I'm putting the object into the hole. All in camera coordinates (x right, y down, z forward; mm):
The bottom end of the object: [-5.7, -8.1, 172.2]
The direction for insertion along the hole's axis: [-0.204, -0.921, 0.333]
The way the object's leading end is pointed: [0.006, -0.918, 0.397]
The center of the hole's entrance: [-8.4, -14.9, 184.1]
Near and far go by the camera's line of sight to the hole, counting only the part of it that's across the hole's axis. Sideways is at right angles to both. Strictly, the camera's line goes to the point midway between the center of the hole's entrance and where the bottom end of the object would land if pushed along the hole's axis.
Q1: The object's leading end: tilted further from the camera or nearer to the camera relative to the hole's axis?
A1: further
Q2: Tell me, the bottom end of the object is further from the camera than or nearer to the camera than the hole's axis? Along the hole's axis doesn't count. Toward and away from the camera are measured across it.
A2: nearer
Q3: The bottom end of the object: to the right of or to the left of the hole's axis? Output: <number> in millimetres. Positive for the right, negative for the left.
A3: 1.0
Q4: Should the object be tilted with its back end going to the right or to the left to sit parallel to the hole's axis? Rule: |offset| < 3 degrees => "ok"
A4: right
